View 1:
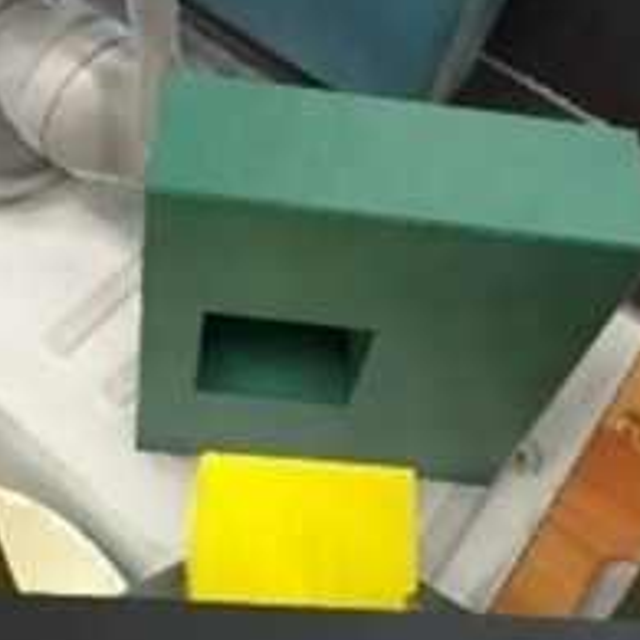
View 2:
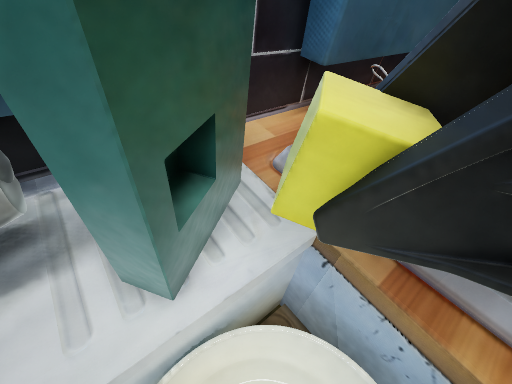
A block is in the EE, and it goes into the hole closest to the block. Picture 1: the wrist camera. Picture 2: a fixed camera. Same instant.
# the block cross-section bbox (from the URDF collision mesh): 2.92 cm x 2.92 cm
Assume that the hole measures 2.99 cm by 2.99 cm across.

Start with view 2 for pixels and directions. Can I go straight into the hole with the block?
Not yet. Swing the block's rear end 6° toward the top of the picture and 6° to the near side, pivoting on its leading end. Move the block 17 mm toward the bottom of the picture and 11 mm to the far side. Then guide it straight in.
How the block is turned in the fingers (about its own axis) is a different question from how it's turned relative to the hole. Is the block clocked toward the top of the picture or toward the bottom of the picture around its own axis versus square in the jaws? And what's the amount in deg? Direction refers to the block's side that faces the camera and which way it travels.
up, 7°
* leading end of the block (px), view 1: (294, 485)
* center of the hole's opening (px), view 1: (280, 362)
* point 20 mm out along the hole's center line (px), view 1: (272, 471)
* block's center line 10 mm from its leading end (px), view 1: (291, 559)
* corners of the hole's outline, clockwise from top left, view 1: (203, 311), (377, 330), (347, 407), (193, 390)
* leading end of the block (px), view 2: (297, 140)
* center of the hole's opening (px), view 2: (197, 172)
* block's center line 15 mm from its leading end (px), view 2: (351, 161)
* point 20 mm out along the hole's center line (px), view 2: (253, 188)
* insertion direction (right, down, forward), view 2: [-0.95, -0.28, 0.14]
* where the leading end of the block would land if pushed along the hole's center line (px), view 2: (194, 114)
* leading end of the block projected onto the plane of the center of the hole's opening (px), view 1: (303, 307)
